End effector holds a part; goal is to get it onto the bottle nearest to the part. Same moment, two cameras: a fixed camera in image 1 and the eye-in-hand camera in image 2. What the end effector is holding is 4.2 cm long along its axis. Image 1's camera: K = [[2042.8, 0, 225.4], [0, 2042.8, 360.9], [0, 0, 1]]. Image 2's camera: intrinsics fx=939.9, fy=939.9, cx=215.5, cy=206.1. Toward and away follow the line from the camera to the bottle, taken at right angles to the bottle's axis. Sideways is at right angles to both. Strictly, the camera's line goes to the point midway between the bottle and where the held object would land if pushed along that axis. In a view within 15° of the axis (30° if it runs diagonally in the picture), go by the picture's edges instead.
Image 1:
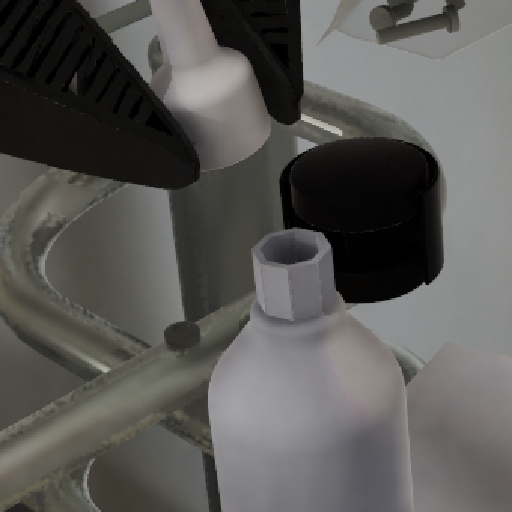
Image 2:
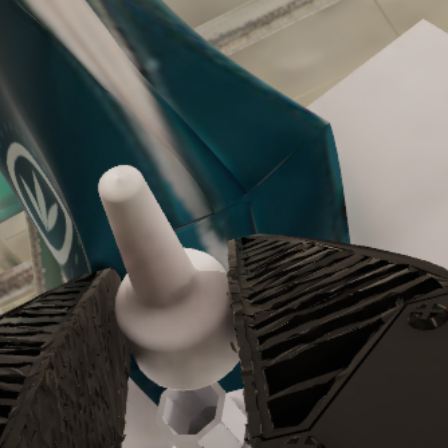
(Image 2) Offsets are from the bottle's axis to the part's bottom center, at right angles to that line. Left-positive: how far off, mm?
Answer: -7.9 mm
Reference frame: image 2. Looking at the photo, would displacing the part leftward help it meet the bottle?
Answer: Yes
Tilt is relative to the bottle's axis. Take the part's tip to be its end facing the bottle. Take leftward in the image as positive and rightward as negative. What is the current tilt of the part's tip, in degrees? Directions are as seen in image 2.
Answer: 8°
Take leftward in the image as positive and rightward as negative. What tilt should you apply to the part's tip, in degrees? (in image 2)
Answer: -8°
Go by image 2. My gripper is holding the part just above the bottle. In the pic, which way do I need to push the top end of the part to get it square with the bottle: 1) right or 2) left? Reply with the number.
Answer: 2
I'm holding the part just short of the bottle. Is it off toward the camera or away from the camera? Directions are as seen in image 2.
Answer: It's off toward the camera.
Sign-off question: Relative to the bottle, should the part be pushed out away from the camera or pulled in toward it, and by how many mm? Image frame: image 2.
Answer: Out away from the camera, 7.9 mm
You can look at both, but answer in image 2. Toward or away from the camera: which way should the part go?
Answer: Away from the camera
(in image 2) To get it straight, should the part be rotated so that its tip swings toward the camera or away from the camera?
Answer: Toward the camera
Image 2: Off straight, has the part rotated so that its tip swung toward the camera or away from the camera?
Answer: Away from the camera
